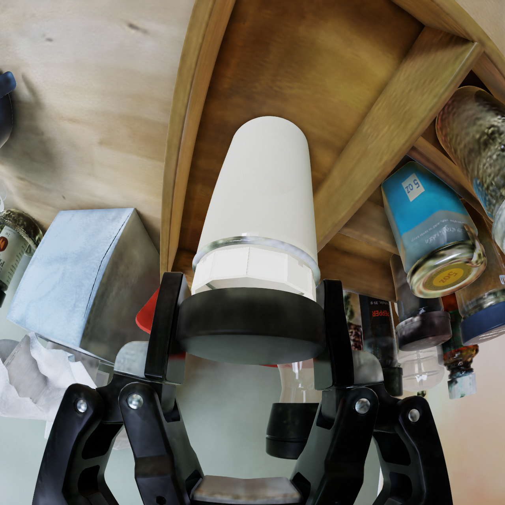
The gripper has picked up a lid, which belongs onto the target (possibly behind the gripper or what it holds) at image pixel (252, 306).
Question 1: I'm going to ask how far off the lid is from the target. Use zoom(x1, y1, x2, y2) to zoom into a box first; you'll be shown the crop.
zoom(130, 160, 380, 410)
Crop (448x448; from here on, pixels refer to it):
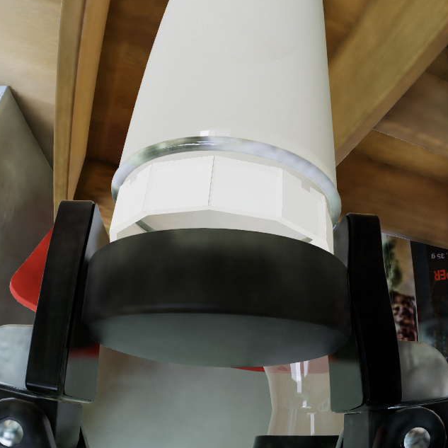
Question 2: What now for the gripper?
Swing the lid's tail end 3.5° left, pivoting on its leading end. Move the lid 1.8 mm towards the camera. Then slide it straight on.
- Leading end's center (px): (217, 282)
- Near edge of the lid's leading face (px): (223, 224)
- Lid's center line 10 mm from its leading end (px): (216, 331)
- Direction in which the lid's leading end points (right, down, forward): [0.03, -0.82, 0.57]
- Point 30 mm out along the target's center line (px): (204, 415)
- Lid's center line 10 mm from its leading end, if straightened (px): (213, 330)
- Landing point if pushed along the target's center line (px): (219, 266)
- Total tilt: 3.6°
